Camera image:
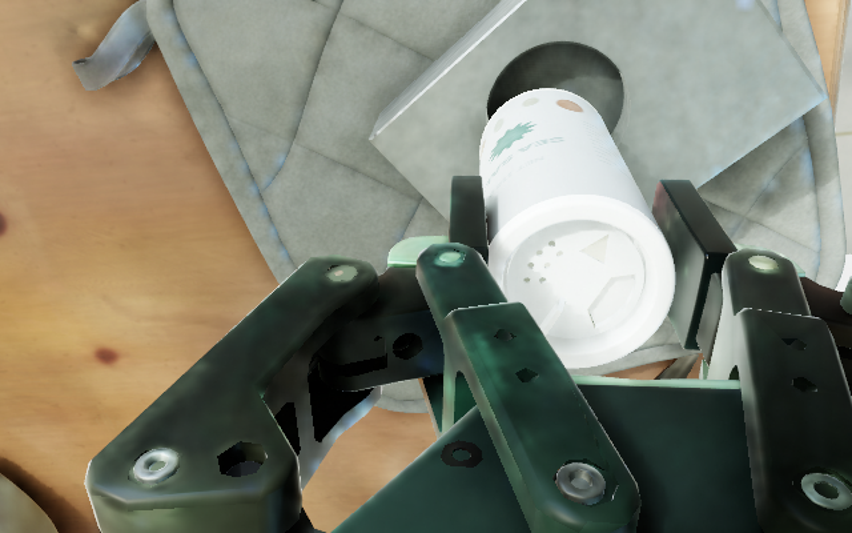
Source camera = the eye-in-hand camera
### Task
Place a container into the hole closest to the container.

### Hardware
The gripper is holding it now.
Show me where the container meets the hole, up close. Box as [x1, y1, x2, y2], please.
[340, 0, 730, 390]
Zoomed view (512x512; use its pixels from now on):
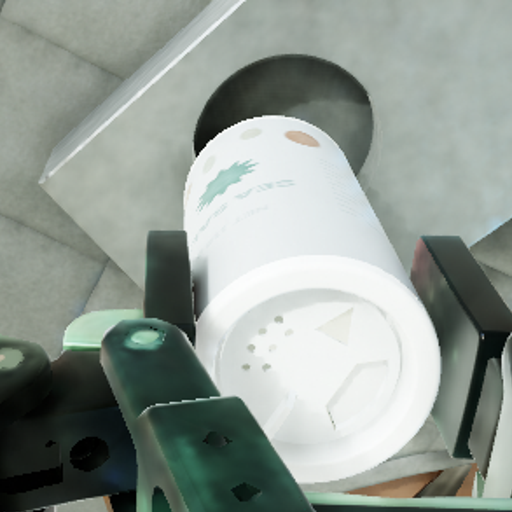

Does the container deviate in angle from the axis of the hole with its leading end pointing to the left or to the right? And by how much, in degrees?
1 deg left

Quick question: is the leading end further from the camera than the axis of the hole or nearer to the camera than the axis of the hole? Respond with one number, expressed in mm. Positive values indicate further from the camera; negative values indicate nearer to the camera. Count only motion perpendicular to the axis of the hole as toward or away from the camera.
10

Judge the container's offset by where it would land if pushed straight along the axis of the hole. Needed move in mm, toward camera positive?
10 mm

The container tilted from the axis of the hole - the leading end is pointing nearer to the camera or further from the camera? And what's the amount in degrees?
1 deg further

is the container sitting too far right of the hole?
no

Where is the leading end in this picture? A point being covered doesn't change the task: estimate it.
(268,198)

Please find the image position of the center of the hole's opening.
(286,149)

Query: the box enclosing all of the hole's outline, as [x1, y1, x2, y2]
[192, 53, 381, 237]

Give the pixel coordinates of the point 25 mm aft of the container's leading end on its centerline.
(276,236)

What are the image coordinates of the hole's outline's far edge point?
(303,234)

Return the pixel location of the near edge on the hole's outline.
(267,57)

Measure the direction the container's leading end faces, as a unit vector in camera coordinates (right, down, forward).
[0.07, -0.47, 0.88]

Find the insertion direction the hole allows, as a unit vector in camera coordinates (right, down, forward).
[0.08, -0.49, 0.87]

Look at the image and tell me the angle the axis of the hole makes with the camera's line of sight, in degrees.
18

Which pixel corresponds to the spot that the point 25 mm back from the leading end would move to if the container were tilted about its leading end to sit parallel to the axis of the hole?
(275,238)
